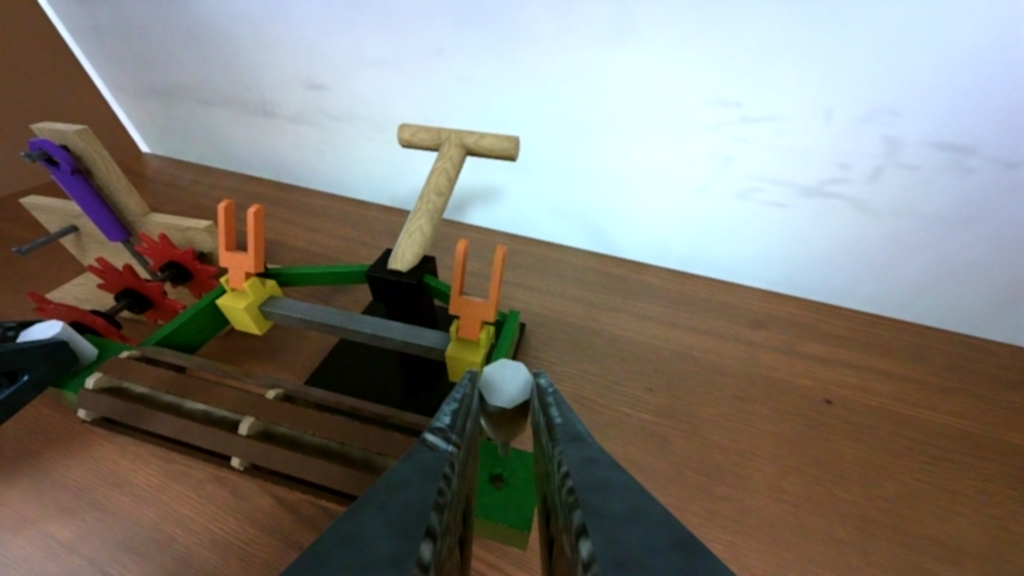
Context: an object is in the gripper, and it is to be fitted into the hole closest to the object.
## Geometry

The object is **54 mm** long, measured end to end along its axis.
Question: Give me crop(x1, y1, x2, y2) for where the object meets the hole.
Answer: crop(440, 390, 560, 510)
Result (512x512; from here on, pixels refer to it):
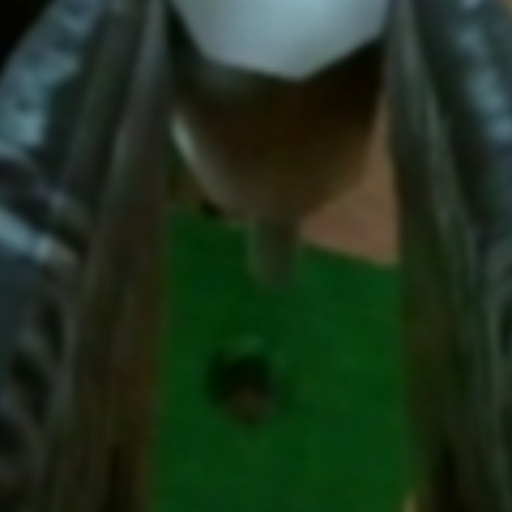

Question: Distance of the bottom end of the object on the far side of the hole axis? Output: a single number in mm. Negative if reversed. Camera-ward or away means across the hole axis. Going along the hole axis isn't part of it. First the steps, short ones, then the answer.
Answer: Lower end at (274, 281), hole at (248, 383)
Gap along the axis ≈ 13.2 mm
Pushed straight in, it lands at (272, 340)
Its miss has a component of 43.6 px to the far side
Scale that way ≈ 11.49 px/mm
Offset = 43.6 / 11.49 = 3.8 mm
So: 3.8

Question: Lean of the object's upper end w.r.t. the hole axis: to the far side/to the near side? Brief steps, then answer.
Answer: If it were straight, the object would be seen about 22° from end-on
It's seen about 19° from end-on
Its upper end leans 22 - 19 = 3° to the near side, so its lower end points to the far side
So: near side
